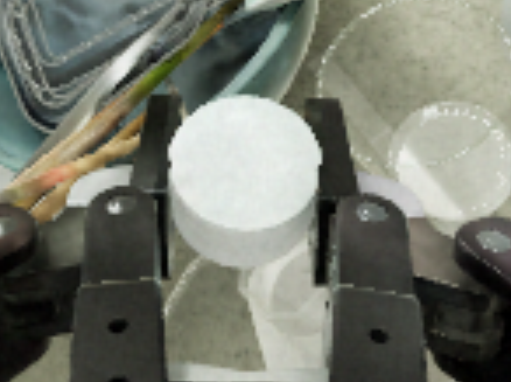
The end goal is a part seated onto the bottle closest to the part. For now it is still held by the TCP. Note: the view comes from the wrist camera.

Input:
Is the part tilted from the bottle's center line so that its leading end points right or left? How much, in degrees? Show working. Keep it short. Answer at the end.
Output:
Leading end at x=242, y=198
10 mm back along its center line: x=244, y=175
If it were straight, that would be at x=221, y=180
The difference has a component of 20.7 px right
At about 4.63 px/mm, that's 20.7 / 4.63 = 4.5 mm
Its back end leans asin(4.5 / 10) = 27° that way, so its leading end points left
=> 27 deg left
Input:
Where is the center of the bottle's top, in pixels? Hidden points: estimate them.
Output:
x=282, y=269
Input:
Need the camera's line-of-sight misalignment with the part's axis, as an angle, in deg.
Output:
27
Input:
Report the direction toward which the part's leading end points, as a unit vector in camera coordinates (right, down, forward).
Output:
[0.00, 0.61, 0.79]
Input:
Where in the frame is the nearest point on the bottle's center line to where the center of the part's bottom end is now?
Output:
x=215, y=216
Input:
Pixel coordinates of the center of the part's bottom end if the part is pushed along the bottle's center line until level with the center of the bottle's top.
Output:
x=305, y=254
